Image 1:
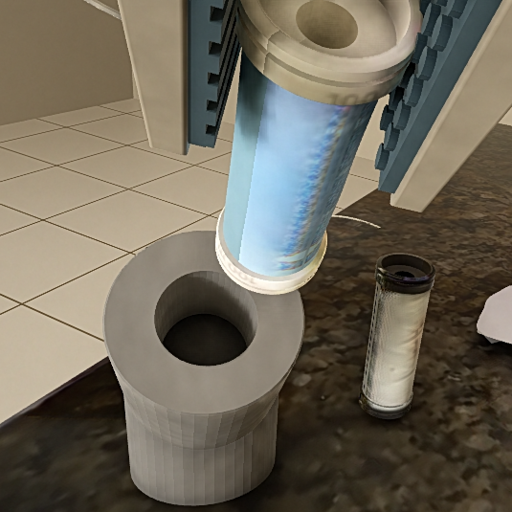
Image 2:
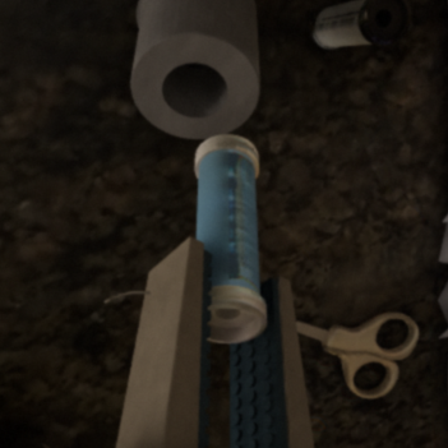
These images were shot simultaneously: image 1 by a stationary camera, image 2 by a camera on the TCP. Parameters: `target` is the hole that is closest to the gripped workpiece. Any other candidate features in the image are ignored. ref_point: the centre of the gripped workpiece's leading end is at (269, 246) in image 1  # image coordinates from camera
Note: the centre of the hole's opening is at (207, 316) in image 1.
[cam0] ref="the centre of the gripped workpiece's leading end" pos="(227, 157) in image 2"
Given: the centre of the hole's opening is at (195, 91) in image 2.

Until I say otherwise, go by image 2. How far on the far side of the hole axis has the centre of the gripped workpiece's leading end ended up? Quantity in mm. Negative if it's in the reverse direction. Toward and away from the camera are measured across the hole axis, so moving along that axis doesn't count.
1.2

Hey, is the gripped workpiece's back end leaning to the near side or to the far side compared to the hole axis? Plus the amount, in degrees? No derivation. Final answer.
0 deg

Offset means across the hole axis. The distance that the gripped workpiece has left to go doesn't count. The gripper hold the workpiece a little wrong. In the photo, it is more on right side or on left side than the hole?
Right side

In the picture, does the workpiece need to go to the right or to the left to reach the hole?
It needs to go to the left.
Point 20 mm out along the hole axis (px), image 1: (210, 283)
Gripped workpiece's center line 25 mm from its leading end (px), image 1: (287, 175)
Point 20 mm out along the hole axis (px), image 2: (193, 130)
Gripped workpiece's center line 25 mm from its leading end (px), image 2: (227, 217)
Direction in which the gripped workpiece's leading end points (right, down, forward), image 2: [0.01, -0.80, 0.60]
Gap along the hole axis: 30.8 mm
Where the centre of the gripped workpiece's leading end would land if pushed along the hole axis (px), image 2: (227, 95)
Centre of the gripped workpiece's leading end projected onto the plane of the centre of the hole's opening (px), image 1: (255, 304)

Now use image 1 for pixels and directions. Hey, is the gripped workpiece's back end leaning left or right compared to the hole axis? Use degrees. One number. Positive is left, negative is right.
0

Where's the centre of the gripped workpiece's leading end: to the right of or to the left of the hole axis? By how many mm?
10.2 mm right

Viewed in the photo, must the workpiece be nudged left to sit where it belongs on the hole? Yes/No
Yes
